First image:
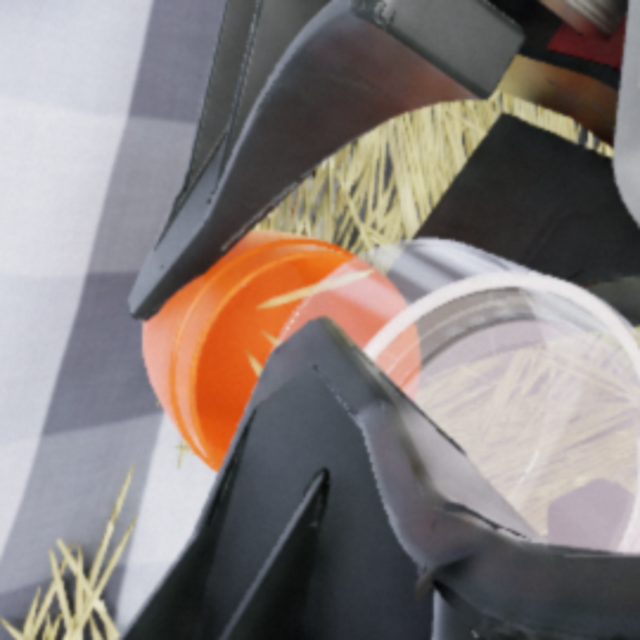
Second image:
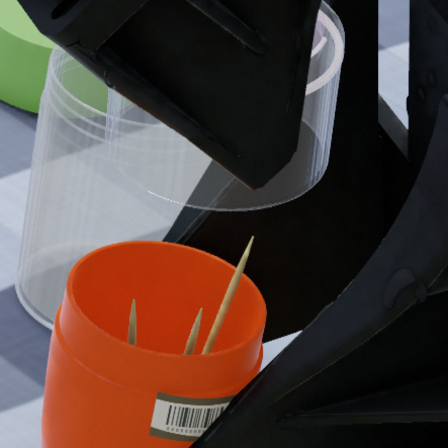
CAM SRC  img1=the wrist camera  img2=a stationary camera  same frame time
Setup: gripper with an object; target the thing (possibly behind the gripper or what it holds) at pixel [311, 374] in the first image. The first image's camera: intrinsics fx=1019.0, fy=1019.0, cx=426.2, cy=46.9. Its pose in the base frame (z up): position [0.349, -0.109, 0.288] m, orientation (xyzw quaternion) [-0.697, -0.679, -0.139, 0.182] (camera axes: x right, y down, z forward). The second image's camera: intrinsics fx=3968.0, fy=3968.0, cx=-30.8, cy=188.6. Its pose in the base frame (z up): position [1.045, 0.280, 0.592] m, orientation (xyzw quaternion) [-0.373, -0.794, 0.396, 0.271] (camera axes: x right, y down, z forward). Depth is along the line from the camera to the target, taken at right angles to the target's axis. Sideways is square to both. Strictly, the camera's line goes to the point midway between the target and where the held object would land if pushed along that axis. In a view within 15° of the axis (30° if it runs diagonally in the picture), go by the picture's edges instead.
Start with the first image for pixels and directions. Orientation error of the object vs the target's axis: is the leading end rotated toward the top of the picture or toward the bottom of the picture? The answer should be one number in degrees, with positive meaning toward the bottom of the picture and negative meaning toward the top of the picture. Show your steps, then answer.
Leading end at x=414, y=399
30 mm back along its center line: x=508, y=477
If it were straight, that would be at x=519, y=458
The difference has a component of 21.6 px toward the bottom of the picture
At about 8.57 px/mm, that's 21.6 / 8.57 = 2.5 mm
Its back end leans asin(2.5 / 30) = 5° that way, so its leading end points toward the top of the picture
=> -5

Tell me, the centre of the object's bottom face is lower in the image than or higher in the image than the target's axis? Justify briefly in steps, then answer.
Leading end at x=414, y=399, target at x=311, y=374
Gap along the axis ≈ 38.1 mm
Pushed straight on, it lands at x=324, y=348
Its miss has a component of 29.6 px toward the top of the picture
Scale that way ≈ 5.77 px/mm
Offset = 29.6 / 5.77 = 5.1 mm
=> higher
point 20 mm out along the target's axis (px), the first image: x=353, y=402
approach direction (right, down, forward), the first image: [-0.44, 0.06, 0.90]
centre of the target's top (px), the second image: x=166, y=297
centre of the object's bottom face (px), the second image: x=216, y=149
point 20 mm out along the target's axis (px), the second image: x=181, y=221
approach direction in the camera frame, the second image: [-0.13, 0.83, 0.54]
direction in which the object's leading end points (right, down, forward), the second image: [-0.05, 0.83, 0.56]
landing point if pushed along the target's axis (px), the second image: x=187, y=294

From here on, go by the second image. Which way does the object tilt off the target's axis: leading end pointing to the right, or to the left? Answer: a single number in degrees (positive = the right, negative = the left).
4
